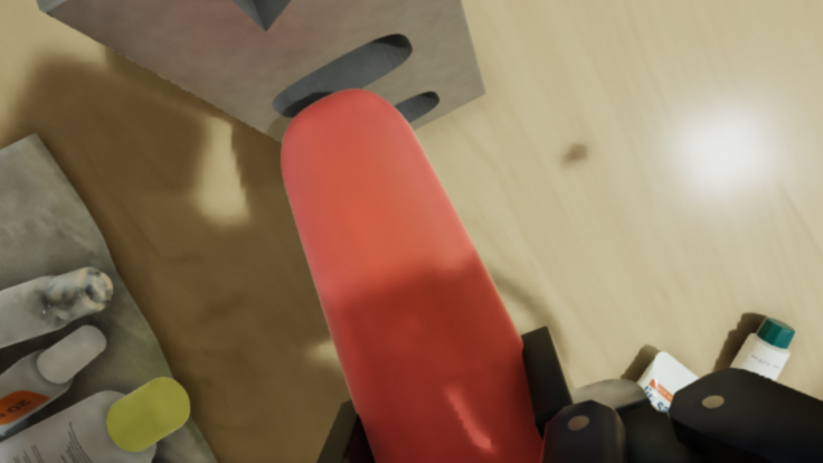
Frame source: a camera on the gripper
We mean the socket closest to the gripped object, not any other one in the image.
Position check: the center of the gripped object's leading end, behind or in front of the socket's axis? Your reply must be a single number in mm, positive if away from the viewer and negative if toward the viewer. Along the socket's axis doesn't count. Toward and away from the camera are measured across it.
-7.0
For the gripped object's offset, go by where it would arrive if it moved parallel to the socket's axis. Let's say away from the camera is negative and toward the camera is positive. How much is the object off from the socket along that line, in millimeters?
+7.0 mm
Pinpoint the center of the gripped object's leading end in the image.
(326, 102)
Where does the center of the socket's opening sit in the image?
(343, 78)
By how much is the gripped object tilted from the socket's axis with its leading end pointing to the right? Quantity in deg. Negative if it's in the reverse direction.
+1
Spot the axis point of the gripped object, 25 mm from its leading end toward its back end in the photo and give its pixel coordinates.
(363, 190)
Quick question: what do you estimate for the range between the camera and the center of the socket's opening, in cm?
15.6 cm
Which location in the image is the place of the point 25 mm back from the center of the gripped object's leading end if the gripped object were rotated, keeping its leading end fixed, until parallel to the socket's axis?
(364, 190)
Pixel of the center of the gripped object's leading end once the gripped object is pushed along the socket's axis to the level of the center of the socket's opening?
(314, 76)
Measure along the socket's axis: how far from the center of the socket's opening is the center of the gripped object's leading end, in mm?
7.9 mm
